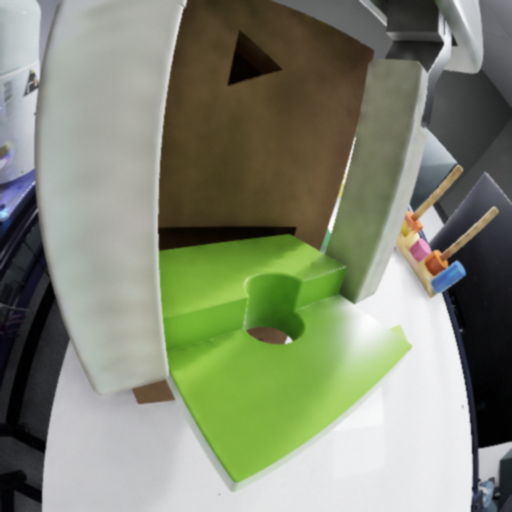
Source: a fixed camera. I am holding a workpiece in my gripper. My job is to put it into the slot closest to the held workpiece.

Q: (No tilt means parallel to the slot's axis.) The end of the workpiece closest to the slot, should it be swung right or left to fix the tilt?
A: It should be swung right.
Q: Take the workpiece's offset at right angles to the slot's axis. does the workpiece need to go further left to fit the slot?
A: no
